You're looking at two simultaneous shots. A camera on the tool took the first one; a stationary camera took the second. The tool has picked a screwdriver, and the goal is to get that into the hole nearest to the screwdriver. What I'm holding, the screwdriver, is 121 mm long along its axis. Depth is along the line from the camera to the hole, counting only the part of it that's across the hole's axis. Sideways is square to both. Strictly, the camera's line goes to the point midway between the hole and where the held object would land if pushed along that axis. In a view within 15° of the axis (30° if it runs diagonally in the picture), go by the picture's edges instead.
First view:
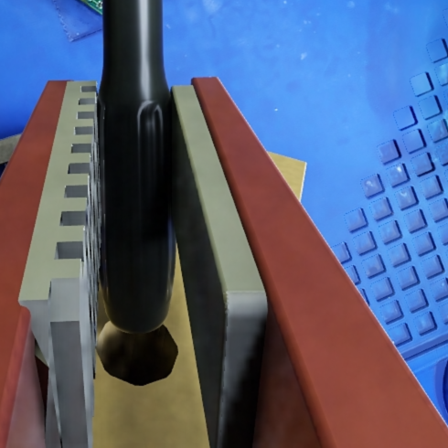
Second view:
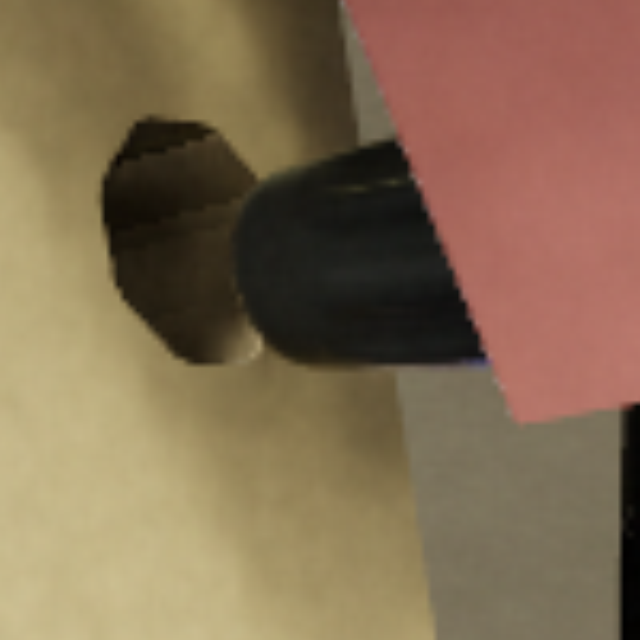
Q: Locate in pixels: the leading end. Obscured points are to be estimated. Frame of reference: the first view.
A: (137,317)

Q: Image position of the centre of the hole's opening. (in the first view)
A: (137,347)

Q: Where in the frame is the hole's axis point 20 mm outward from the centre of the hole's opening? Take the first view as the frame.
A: (154,247)

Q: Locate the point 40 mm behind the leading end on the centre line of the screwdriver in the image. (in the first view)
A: (133,71)

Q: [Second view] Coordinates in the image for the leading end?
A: (269,274)

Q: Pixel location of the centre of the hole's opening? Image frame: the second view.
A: (197,243)

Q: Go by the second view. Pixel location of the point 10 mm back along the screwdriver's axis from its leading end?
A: (433,254)

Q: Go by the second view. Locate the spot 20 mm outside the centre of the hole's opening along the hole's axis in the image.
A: (487,166)

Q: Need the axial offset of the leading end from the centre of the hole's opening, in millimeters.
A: 4 mm

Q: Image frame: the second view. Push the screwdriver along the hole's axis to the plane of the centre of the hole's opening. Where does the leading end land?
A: (221,286)

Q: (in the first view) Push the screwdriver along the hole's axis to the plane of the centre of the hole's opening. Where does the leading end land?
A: (134,334)

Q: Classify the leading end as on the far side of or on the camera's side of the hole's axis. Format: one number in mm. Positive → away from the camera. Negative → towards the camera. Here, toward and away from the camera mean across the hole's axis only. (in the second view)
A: 1

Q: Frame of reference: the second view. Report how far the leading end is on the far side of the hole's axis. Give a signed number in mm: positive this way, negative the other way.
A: 1

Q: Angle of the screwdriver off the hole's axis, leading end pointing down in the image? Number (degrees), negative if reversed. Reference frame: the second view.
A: -6

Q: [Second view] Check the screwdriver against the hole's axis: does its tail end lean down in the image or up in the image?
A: down

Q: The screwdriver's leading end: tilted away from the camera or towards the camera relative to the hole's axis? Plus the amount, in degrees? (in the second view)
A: towards, 9°
